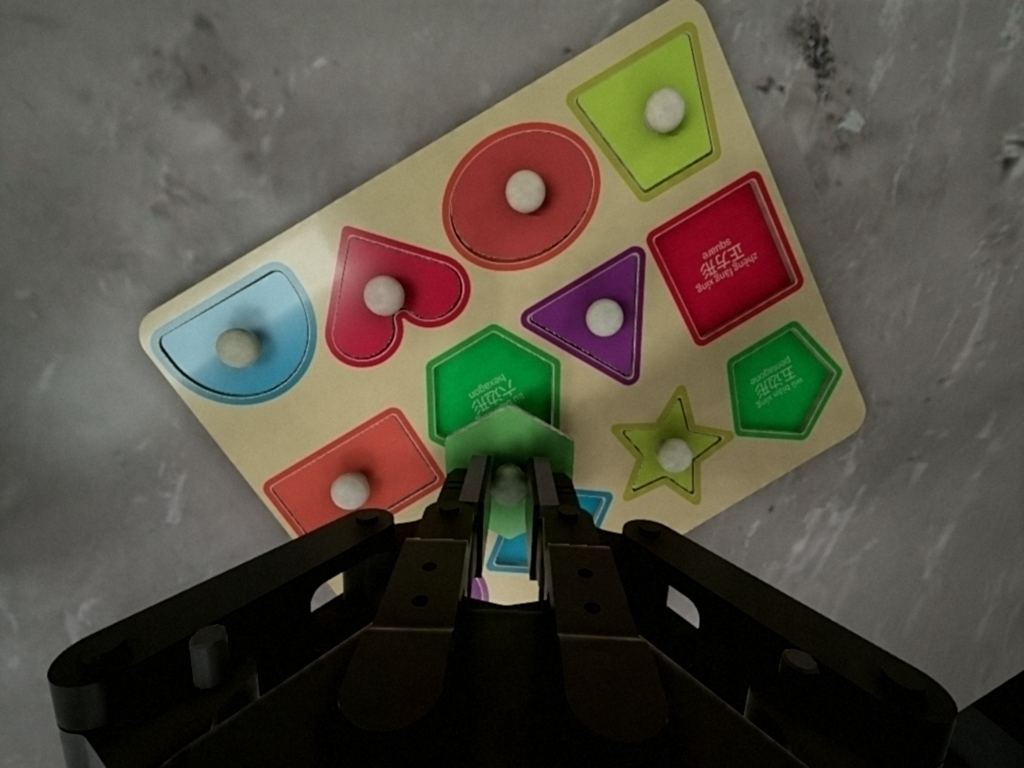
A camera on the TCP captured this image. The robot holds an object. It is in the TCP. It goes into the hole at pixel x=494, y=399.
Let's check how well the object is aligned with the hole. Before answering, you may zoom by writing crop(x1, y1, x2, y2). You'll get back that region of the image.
crop(310, 230, 750, 670)
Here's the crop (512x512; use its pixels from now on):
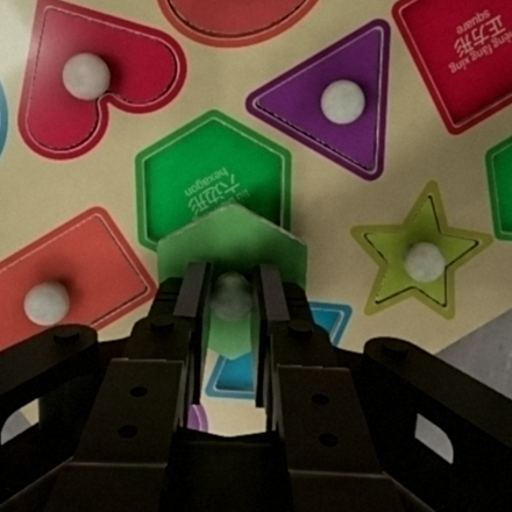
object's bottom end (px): (232, 280)
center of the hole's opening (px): (214, 197)
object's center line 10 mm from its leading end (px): (231, 296)
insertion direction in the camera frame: [-0.11, -0.19, 0.98]
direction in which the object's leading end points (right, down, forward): [0.01, -0.26, 0.97]
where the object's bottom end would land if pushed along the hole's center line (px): (226, 260)
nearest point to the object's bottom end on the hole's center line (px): (219, 211)
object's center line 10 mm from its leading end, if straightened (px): (235, 293)
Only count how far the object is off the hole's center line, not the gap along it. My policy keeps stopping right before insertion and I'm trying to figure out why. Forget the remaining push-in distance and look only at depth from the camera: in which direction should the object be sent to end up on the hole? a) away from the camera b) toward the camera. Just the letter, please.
b
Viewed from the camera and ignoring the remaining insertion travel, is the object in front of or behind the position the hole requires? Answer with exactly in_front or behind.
behind
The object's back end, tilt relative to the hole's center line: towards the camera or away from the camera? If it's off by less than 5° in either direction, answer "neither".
neither
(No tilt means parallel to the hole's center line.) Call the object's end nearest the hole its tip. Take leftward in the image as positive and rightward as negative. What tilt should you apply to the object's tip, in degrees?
7.5°
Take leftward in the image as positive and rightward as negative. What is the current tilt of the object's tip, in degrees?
-7.5°
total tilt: 7.8°
